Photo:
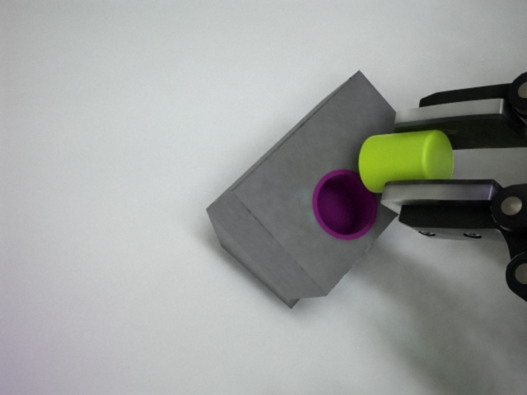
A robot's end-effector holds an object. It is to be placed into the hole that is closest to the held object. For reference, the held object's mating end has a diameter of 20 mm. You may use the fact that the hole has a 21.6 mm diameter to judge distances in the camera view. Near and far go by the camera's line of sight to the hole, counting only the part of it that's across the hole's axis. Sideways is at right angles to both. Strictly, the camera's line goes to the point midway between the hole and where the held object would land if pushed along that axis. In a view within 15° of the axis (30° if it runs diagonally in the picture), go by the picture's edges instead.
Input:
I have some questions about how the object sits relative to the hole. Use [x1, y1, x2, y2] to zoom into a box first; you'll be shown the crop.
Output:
[250, 40, 500, 290]
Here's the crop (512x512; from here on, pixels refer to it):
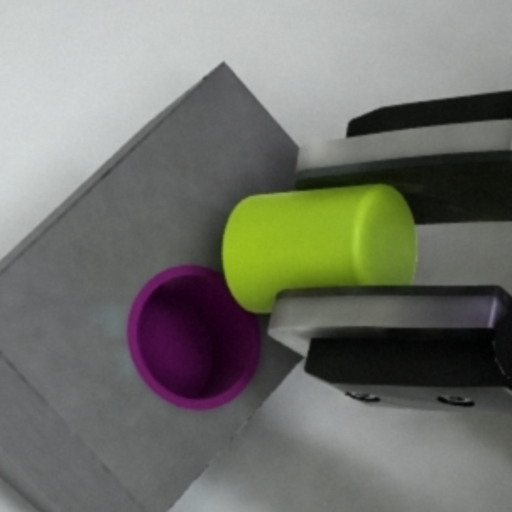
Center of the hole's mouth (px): (195, 336)
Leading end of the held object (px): (255, 254)
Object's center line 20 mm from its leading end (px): (364, 250)
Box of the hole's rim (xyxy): [137, 274, 251, 399]
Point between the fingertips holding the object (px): (302, 258)
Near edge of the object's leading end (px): (223, 275)
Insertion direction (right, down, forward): [-0.33, 0.19, 0.93]
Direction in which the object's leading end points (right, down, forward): [-0.72, -0.01, 0.70]
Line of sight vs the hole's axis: 29°
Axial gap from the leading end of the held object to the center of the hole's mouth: 0.008 m
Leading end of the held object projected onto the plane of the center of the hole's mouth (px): (232, 265)

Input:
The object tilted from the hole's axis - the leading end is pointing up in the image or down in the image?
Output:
Up

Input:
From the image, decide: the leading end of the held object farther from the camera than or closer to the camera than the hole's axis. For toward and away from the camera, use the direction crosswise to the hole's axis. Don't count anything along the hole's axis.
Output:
Farther

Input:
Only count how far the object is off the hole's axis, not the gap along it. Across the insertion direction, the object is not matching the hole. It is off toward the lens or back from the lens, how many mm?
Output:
Back from the lens, 12 mm.

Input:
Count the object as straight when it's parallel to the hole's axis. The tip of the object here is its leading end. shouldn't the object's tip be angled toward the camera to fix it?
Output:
no

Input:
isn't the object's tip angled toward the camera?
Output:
yes

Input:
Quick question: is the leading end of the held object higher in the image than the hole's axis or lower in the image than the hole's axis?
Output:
Higher

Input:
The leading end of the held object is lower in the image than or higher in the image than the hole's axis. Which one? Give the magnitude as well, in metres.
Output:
Higher, 0.009 m
